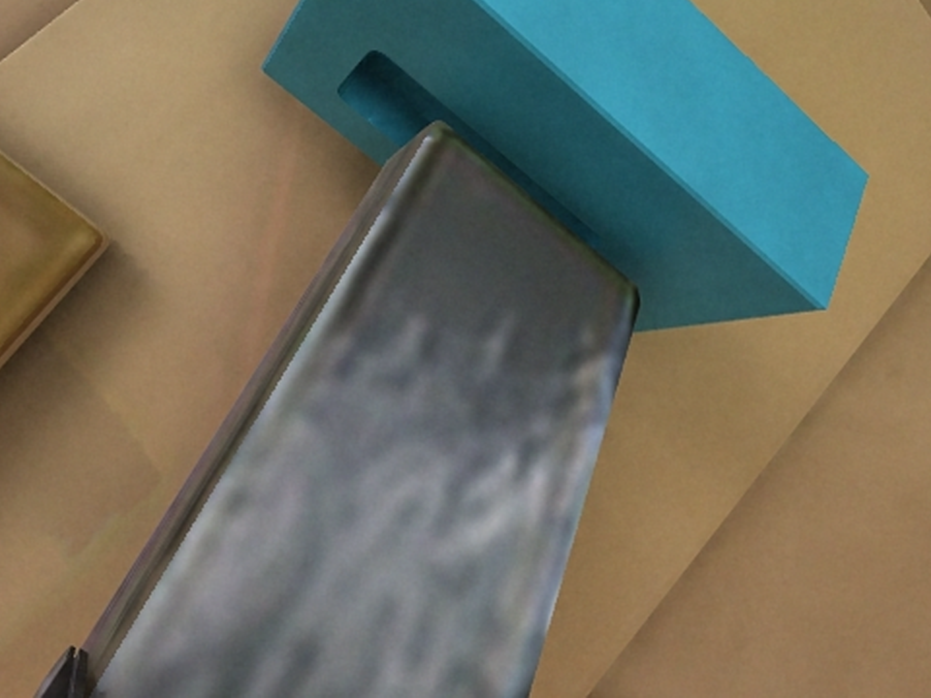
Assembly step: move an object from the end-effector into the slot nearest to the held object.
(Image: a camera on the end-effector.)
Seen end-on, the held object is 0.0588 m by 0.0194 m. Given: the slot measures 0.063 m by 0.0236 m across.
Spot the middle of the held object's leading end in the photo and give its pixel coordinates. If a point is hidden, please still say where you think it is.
[520, 218]

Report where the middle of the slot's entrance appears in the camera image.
[467, 166]

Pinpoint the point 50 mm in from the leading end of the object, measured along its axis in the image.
[428, 423]

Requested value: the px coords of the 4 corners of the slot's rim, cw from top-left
[373, 45], [608, 243], [542, 263], [333, 92]

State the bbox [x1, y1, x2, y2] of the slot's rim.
[333, 45, 608, 263]

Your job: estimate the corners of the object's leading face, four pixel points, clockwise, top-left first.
[397, 151], [441, 113], [644, 285], [586, 307]

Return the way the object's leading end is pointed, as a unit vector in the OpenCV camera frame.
[0.41, -0.72, 0.56]

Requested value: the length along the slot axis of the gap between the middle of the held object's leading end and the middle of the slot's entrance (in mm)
4 mm

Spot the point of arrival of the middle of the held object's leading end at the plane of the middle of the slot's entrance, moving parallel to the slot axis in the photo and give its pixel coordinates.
[528, 203]

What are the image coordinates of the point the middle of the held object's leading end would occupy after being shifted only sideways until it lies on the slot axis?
[458, 180]

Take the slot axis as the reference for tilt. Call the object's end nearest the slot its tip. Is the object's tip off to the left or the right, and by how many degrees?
The left, 3.4°

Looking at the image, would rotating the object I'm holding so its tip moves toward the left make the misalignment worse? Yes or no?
Yes

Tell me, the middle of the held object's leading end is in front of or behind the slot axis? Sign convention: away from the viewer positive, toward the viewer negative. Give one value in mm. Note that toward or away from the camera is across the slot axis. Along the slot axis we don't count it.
1

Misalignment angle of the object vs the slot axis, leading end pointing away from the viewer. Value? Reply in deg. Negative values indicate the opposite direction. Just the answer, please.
10.0

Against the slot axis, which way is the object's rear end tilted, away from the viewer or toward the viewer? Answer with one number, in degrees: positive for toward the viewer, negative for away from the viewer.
10.0

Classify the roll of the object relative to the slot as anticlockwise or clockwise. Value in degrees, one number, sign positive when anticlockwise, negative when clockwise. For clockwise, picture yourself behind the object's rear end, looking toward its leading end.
-0.5
